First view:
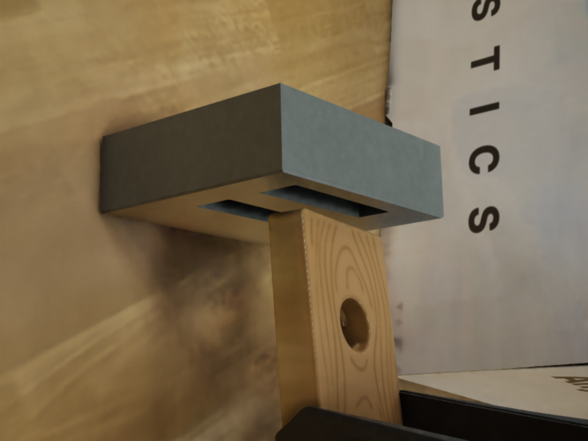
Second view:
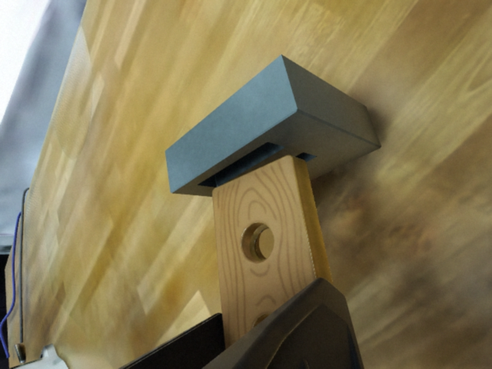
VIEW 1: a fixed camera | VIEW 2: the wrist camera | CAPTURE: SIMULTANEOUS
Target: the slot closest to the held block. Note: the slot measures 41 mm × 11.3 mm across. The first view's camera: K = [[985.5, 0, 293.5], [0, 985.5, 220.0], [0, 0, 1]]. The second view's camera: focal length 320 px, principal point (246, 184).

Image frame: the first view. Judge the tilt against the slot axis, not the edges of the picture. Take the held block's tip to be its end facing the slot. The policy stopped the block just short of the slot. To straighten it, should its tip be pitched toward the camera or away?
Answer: Its tip should be pitched toward the camera.
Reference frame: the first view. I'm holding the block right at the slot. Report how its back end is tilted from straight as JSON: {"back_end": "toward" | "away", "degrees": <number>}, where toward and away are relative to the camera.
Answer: {"back_end": "toward", "degrees": 4}
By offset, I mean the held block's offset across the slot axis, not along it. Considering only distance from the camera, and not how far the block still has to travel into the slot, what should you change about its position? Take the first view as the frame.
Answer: Move it closer to the camera
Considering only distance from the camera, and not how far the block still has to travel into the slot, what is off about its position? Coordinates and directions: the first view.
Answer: It is too far from the camera
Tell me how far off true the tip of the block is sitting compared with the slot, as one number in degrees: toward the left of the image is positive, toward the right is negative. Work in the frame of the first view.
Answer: 3°
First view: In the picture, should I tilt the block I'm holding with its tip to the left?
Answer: No
